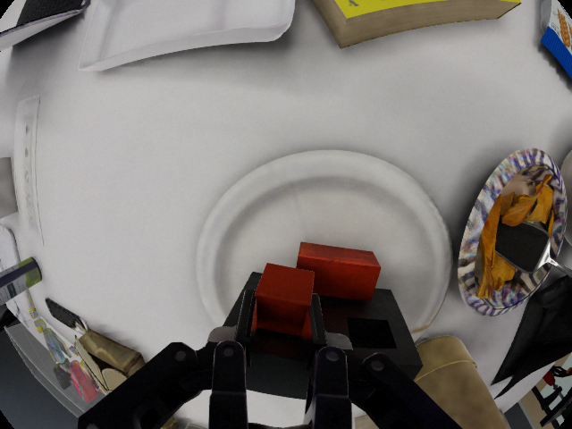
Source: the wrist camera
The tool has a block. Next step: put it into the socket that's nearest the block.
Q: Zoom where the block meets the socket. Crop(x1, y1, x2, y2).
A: crop(220, 240, 350, 370)
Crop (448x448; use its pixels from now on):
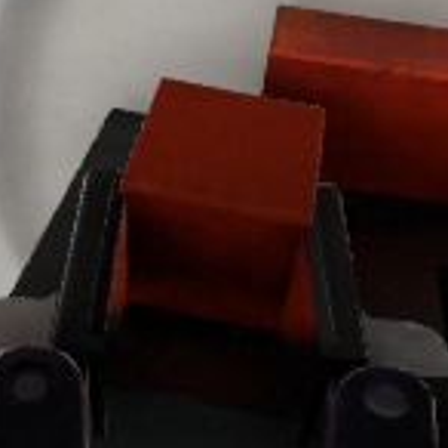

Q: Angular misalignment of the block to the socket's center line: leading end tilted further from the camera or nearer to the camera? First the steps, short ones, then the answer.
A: Leading end at (212, 257)
20 mm back along its center line: (224, 181)
If it were straight, that would be at (224, 166)
The difference has a component of 12.9 px nearer to the camera
At about 3.31 px/mm, that's 12.9 / 3.31 = 3.9 mm
Its tail end leans asin(3.9 / 20) = 11° that way, so its leading end points further from the camera
Answer: Further

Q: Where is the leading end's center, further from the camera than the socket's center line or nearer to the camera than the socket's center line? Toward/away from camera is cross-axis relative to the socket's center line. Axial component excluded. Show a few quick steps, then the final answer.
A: Leading end at (212, 257), socket at (199, 282)
Gap along the axis ≈ 5.1 mm
Pushed straight in, it lands at (210, 278)
Its miss has a component of 5.4 px further from the camera
Scale that way ≈ 3.52 px/mm
Offset = 5.4 / 3.52 = 1.5 mm
Answer: Further

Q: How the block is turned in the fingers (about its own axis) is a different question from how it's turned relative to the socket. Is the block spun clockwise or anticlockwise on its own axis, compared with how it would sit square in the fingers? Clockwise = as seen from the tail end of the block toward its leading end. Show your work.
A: Across its leading end, its midline runs from (134, 240) to (291, 272)
Square in the fingers, that would run from (132, 250) to (292, 262)
So it's rolled about 9° clockwise
Answer: Clockwise

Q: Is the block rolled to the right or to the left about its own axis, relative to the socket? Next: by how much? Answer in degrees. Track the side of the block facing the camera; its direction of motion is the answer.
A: 1 deg left
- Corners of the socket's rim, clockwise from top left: (136, 222), (286, 247), (274, 350), (99, 318)
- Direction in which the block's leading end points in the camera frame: [-0.11, 0.89, 0.45]
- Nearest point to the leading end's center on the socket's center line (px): (202, 261)
